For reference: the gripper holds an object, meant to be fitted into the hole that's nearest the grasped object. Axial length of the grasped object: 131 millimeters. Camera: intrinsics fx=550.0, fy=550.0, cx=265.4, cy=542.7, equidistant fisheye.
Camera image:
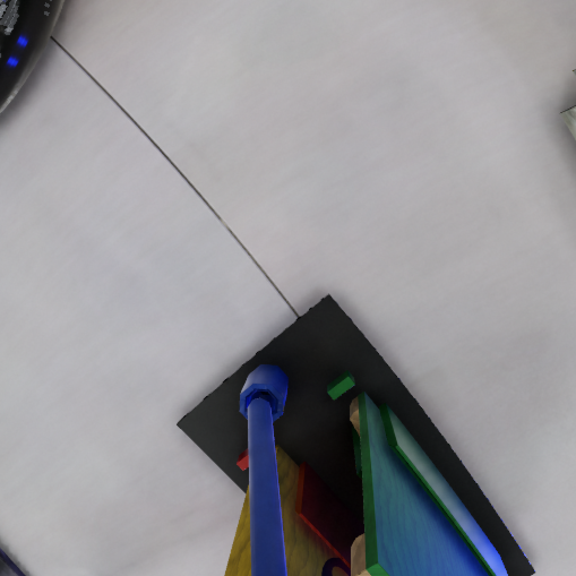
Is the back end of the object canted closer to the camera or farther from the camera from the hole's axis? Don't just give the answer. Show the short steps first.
Leading end at (259, 405)
50 mm back along its center line: (263, 473)
If it were straight, that would be at (242, 455)
The difference has a component of 12.1 px farther from the camera
At about 2.71 px/mm, that's 12.1 / 2.71 = 4.5 mm
Its back end leans asin(4.5 / 50) = 5° that way, so its leading end points closer to the camera
So: Farther
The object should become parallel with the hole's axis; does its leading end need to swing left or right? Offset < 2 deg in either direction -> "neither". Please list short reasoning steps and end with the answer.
Leading end at (259, 405)
50 mm back along its center line: (263, 473)
If it were straight, that would be at (242, 455)
The difference has a component of 25.5 px right
At about 3.03 px/mm, that's 25.5 / 3.03 = 8.4 mm
Its back end leans asin(8.4 / 50) = 10° that way, so its leading end points left
So: Right
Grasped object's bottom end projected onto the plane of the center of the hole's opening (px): (259, 404)
